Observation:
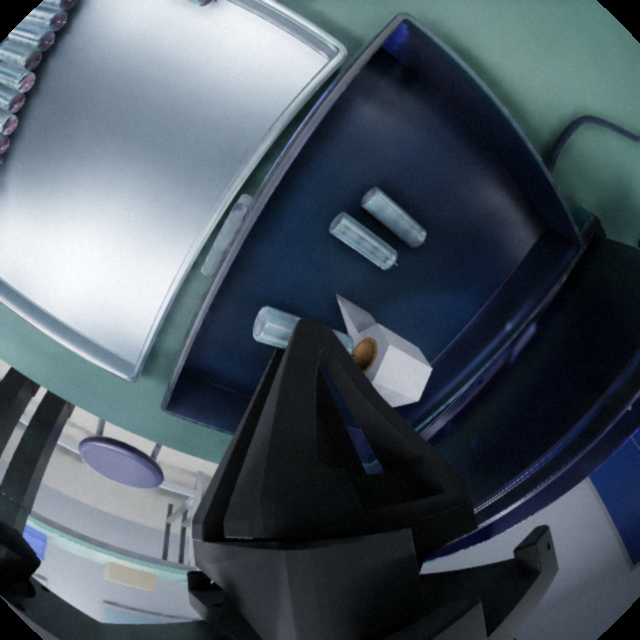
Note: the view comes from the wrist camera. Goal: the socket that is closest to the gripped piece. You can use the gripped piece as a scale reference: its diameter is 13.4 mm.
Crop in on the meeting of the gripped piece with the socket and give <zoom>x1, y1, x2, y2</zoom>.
<zoom>240, 260, 400, 420</zoom>
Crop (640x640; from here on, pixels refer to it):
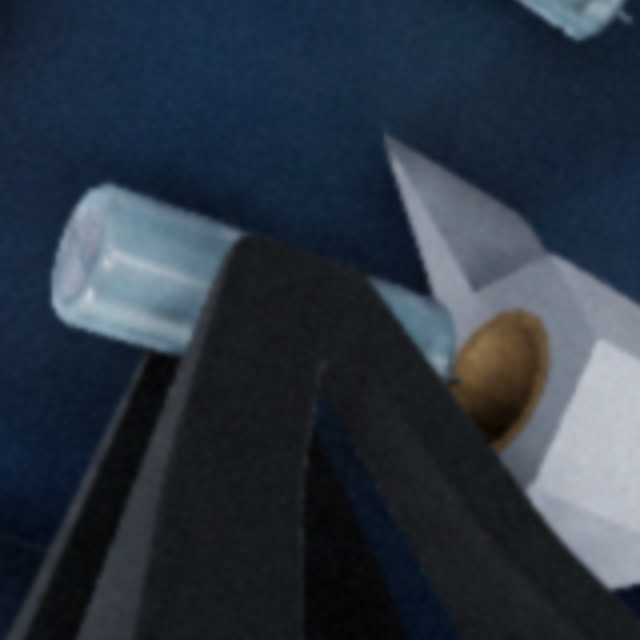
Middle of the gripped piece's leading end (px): (451, 369)
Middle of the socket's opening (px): (491, 385)
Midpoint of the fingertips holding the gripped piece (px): (255, 303)
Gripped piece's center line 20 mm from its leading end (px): (300, 322)
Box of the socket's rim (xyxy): [446, 323, 539, 449]
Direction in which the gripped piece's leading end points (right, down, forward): [0.82, 0.30, 0.48]
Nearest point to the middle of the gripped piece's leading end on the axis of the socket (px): (461, 370)
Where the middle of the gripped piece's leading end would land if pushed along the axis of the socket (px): (480, 384)
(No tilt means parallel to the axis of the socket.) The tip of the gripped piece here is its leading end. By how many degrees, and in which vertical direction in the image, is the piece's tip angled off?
7.3° up
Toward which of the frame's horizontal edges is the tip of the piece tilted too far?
Toward the top edge
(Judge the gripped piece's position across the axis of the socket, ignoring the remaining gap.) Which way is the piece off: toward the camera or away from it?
Away from the camera, 1.9 mm.
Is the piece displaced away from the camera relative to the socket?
Yes
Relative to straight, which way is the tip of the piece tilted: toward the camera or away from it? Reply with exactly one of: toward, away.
away
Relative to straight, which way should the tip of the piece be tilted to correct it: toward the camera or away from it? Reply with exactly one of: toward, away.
toward
